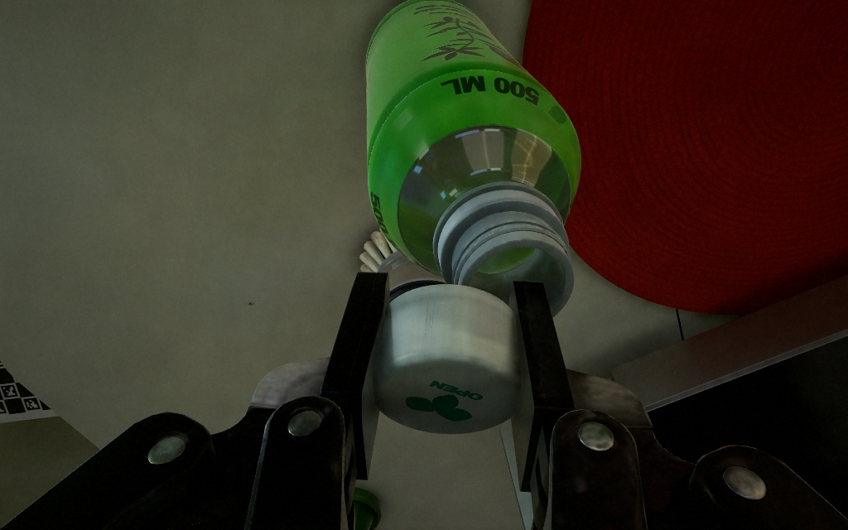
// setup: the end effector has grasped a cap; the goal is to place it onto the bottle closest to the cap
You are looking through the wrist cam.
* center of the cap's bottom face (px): [448, 328]
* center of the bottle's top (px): [517, 289]
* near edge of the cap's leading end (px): [428, 282]
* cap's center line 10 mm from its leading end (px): [447, 368]
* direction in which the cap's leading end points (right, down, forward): [0.05, -0.72, 0.69]
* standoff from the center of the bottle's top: 5.8 mm
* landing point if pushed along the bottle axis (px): [445, 311]
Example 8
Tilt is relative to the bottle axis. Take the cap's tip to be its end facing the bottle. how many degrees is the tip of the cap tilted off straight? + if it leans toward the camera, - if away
+11°
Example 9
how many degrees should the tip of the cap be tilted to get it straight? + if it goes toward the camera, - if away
-11°
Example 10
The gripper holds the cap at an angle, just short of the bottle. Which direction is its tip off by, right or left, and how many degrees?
Right, 11 degrees
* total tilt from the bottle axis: 15 degrees
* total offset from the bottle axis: 16.4 mm
